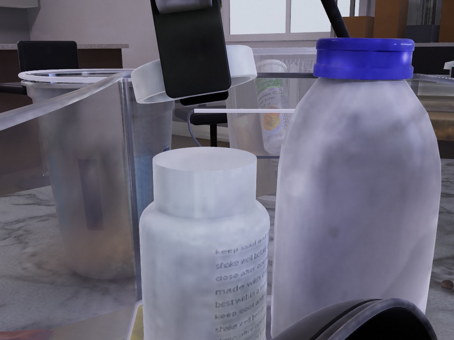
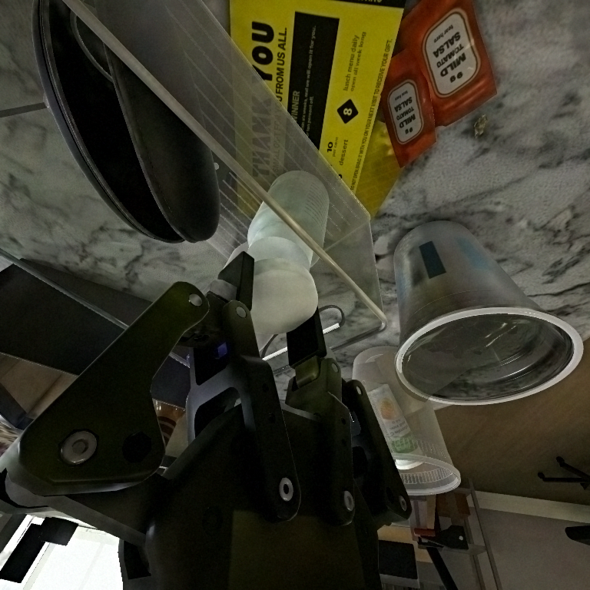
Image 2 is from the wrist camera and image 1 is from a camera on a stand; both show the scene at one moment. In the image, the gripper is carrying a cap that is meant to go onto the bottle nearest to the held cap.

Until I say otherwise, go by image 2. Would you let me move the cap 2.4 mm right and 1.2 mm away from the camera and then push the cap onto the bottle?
Not yet. That move goes the wrong way. Tilt the cap's tail end 15° left and 5° away from the camera, pivoting on its leading end. Shift the cap 2.4 mm left and 1.2 mm away from the camera. Then push it straight on.
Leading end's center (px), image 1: (197, 90)
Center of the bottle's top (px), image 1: (204, 157)
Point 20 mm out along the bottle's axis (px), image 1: (203, 106)
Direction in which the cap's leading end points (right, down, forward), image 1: [0.21, 0.97, 0.08]
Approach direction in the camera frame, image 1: [0.01, 0.97, 0.26]
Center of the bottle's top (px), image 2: (277, 265)
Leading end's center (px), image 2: (273, 292)
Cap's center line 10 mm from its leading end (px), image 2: (274, 305)
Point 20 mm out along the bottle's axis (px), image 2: (270, 286)
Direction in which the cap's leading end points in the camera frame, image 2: [-0.13, -0.66, 0.74]
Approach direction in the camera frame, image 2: [0.14, -0.67, 0.73]
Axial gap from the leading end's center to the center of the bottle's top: 25.9 mm
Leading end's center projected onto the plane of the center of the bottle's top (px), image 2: (281, 265)
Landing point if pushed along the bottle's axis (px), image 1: (199, 156)
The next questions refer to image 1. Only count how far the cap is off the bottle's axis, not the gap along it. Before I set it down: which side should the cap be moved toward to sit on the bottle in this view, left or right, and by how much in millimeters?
Right, 2.2 millimeters
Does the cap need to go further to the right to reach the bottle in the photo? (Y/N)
Y
